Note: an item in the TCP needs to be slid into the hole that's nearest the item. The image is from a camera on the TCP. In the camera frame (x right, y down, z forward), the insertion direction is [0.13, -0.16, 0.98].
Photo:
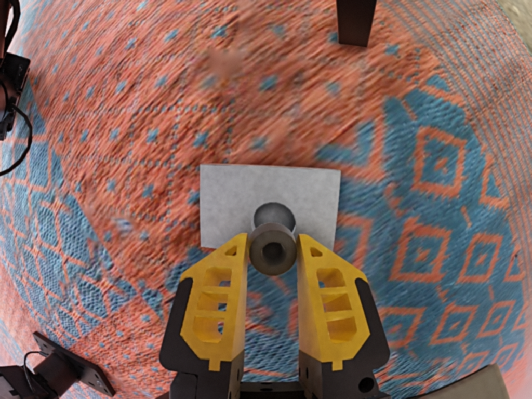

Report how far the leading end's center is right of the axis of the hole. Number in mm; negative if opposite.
+3.0

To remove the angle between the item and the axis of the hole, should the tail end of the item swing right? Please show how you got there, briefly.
Leading end at (271, 245)
10 mm back along its center line: (272, 251)
If it were straight, that would be at (268, 252)
The difference has a component of 3.5 px right
At about 2.07 px/mm, that's 3.5 / 2.07 = 1.7 mm
Its tail end leans asin(1.7 / 10) = 10° that way, so its leading end points left
=> no

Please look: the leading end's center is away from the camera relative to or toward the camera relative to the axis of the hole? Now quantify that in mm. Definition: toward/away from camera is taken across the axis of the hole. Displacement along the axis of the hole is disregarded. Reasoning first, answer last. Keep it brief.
Leading end at (271, 245), hole at (273, 224)
Gap along the axis ≈ 17.9 mm
Pushed straight in, it lands at (274, 235)
Its miss has a component of 10.4 px away from the camera
Scale that way ≈ 1.62 px/mm
Offset = 10.4 / 1.62 = 6.4 mm
=> away, 6.4 mm
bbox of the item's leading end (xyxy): [246, 222, 295, 268]
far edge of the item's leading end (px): (263, 267)
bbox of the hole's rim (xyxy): [251, 202, 295, 245]
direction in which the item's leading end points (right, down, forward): [-0.06, -0.11, 0.99]
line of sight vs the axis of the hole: 16°
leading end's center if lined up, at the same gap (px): (269, 233)
